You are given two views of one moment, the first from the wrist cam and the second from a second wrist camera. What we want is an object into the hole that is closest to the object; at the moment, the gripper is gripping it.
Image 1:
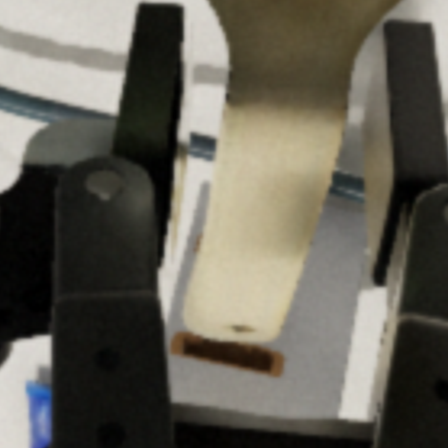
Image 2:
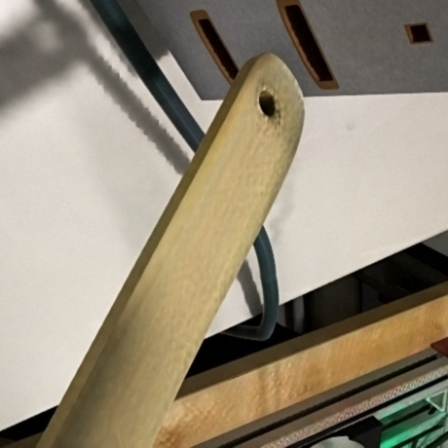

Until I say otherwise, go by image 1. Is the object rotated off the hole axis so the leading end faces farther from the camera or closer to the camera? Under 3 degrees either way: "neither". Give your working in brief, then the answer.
Leading end at [230, 332]
50 mm back along its center line: [239, 286]
If it were straight, that would be at [242, 254]
The difference has a component of 31.3 px closer to the camera
At about 3.43 px/mm, that's 31.3 / 3.43 = 9.1 mm
Its tail end leans asin(9.1 / 50) = 10° that way, so its leading end points farther from the camera
Final answer: Farther

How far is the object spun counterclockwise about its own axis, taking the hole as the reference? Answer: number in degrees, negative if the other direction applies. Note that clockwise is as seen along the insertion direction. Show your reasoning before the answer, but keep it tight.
Across its leading end, its midline runs from [206, 330] to [255, 334]
Matched to the hole, that would run from [206, 327] to [254, 337]
So it's rolled about 7° counterclockwise
Final answer: +7

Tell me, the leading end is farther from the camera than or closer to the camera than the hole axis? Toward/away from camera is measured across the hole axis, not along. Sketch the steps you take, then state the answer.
Image 1: leading end at [230, 332], hole at [227, 352]
Image 2: leading end at [284, 74], hole at [306, 45]
Let g be the gap along the axis, d the offset away from image 1's camera, and s the offset to the right in image 1
s ≈ 0.1 mm
In image 1 it looks 6.0 mm out along the axis: 0.39 g + 0.92 d = 6.0
In image 2 it looks 10.5 mm out along the axis: 0.75 g + 0.54 d - 0.39 s = 10.5
Solving: g = 13.5 mm, d = 0.8 mm
Final answer: Farther
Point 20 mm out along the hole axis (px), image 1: [231, 325]
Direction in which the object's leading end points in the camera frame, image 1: [0.00, 0.31, 0.95]
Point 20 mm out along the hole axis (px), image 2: [276, 89]
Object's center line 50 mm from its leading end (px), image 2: [224, 197]
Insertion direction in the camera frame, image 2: [0.50, -0.75, 0.42]
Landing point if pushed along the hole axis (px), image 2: [304, 45]
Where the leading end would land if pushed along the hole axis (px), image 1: [228, 350]

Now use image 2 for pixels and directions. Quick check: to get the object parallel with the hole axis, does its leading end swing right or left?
Right
